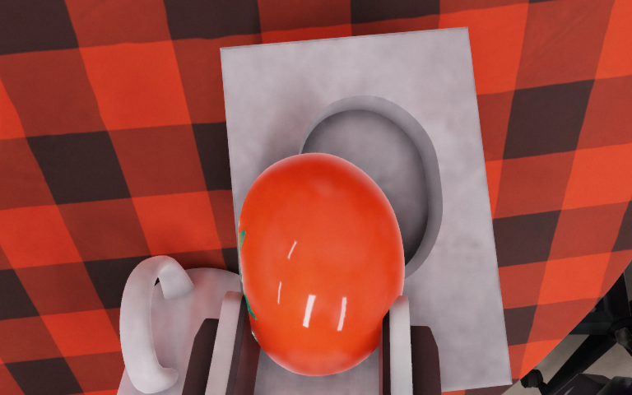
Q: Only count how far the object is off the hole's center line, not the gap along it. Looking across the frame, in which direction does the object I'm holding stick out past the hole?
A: To the left.
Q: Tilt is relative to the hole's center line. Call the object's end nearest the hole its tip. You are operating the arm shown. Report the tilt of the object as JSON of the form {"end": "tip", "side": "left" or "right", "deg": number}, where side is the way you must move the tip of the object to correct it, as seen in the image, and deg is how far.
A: {"end": "tip", "side": "right", "deg": 2.6}
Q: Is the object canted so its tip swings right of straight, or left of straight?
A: Left
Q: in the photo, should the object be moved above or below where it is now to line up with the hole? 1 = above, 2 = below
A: 1
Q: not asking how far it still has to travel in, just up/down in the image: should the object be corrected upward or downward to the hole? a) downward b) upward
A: b
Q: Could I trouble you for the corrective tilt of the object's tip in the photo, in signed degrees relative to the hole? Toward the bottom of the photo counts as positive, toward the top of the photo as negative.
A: +13.6°
